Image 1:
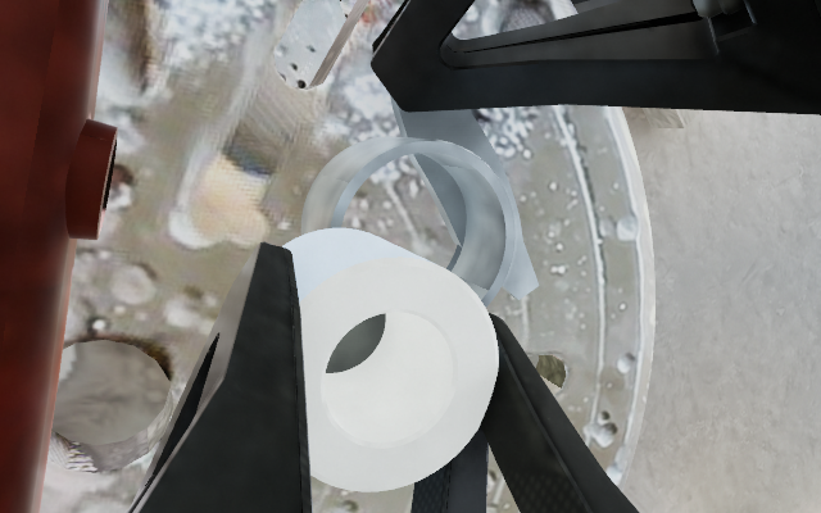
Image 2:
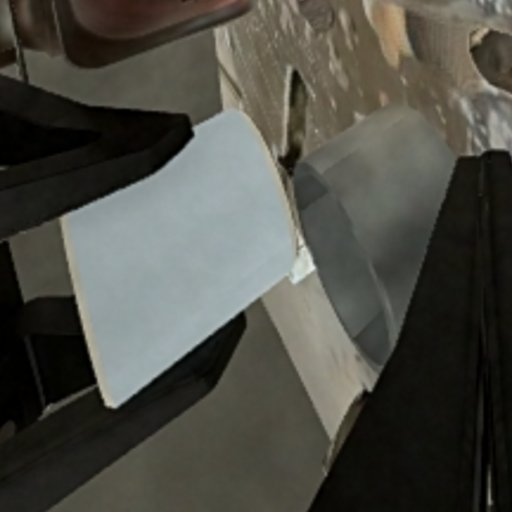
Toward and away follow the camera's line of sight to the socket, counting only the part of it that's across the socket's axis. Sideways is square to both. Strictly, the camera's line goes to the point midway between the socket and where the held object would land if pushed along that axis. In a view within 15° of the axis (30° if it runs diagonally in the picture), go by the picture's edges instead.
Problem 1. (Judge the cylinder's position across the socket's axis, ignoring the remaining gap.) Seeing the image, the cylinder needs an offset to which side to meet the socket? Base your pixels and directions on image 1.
The right

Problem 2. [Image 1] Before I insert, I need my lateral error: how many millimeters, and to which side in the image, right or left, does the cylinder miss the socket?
19.9 mm, left

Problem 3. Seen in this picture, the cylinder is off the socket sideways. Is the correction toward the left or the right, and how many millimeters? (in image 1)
Toward the right, 19.9 mm

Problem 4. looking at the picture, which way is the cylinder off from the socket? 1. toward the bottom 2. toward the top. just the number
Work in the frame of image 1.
1

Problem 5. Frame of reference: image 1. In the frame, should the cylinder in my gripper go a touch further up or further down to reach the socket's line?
up
